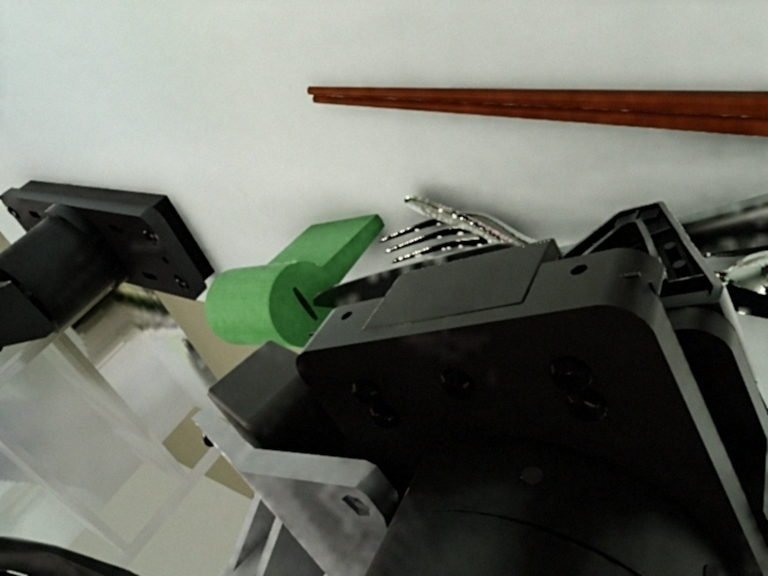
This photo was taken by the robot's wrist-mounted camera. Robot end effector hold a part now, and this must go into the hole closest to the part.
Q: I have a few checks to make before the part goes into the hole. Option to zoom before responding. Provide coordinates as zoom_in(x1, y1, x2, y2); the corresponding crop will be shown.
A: zoom_in(270, 220, 430, 380)
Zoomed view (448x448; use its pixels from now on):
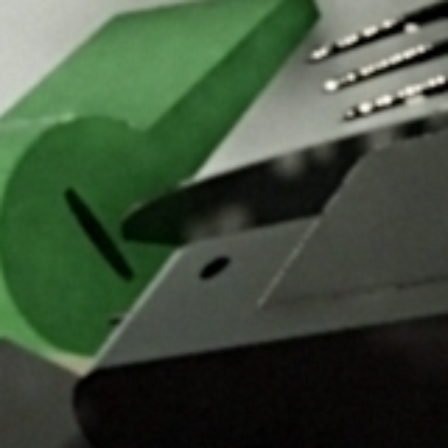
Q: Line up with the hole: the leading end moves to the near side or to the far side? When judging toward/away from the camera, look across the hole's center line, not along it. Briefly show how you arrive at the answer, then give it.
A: Leading end at (121, 233), hole at (98, 236)
Gap along the axis ≈ 3.0 mm
Pushed straight in, it lands at (109, 234)
Its miss has a component of 10.5 px to the far side
Scale that way ≈ 5.44 px/mm
Offset = 10.5 / 5.44 = 1.9 mm
So: Near side
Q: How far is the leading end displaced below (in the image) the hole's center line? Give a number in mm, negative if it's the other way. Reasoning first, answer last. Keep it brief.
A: Leading end at (121, 233), hole at (98, 236)
Gap along the axis ≈ 3.0 mm
Pushed straight in, it lands at (109, 234)
Its miss has a component of 2.0 px toward the top of the picture
Scale that way ≈ 6.73 px/mm
Offset = 2.0 / 6.73 = 0.3 mm
So: -0.3
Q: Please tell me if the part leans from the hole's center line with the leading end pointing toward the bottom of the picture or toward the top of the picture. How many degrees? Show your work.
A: Leading end at (121, 233)
30 mm back along its center line: (268, 204)
If it were straight, that would be at (254, 229)
The difference has a component of 25.2 px toward the top of the picture
At about 7.32 px/mm, that's 25.2 / 7.32 = 3.4 mm
Its tail end leans asin(3.4 / 30) = 7° that way, so its leading end points toward the bottom of the picture
So: Down, 7 degrees
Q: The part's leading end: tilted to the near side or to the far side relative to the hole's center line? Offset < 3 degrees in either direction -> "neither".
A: Near side
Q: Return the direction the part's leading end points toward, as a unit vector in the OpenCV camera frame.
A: [-0.74, 0.15, 0.65]
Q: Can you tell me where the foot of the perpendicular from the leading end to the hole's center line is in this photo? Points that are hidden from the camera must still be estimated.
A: (110, 236)
